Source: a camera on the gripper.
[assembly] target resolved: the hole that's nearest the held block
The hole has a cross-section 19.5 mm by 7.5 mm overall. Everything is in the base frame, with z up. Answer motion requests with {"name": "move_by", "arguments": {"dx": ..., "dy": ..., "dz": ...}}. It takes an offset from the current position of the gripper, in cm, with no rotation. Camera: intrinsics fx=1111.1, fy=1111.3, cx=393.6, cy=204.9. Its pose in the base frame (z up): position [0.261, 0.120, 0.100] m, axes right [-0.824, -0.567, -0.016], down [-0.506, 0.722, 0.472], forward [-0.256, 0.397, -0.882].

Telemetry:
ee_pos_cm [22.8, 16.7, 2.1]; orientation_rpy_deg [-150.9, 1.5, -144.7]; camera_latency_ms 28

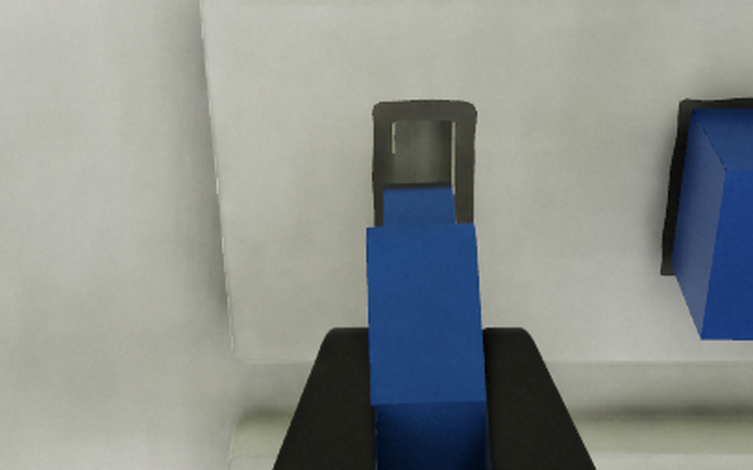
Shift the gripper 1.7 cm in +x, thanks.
{"name": "move_by", "arguments": {"dx": 1.7, "dy": 0.0, "dz": 0.0}}

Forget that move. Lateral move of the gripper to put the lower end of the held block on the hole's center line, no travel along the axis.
{"name": "move_by", "arguments": {"dx": -0.3, "dy": 0.4, "dz": 0.0}}
